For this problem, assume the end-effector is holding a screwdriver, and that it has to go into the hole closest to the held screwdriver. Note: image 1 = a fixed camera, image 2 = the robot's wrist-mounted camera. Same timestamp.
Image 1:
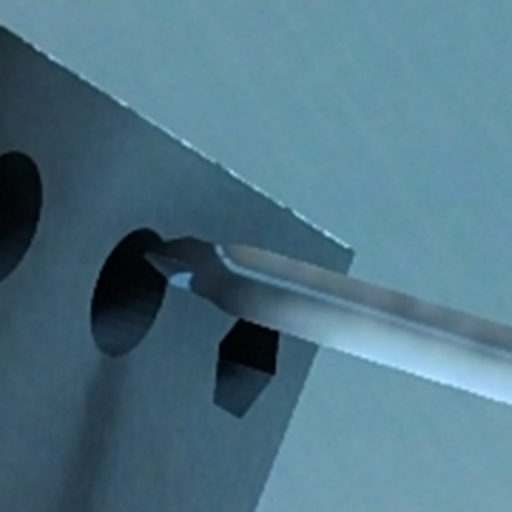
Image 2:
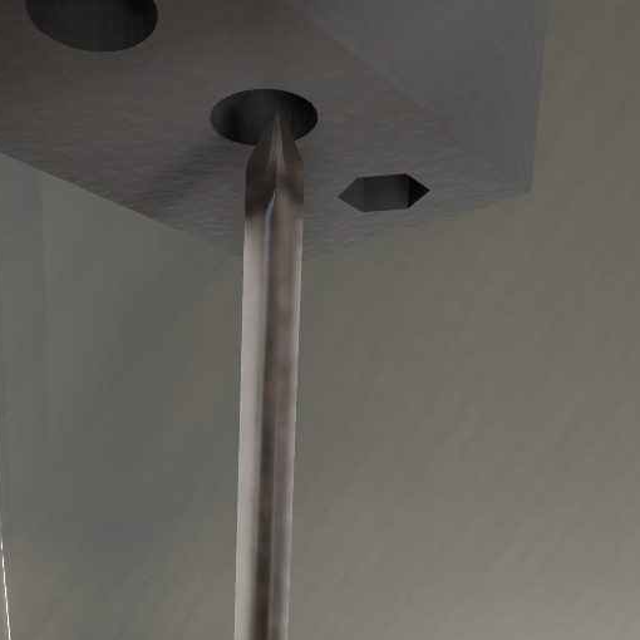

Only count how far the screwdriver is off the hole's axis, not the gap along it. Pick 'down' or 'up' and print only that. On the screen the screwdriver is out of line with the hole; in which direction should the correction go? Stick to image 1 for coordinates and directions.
down
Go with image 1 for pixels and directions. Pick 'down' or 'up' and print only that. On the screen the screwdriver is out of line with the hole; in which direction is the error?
up
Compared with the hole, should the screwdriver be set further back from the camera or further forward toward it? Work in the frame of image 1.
Further back
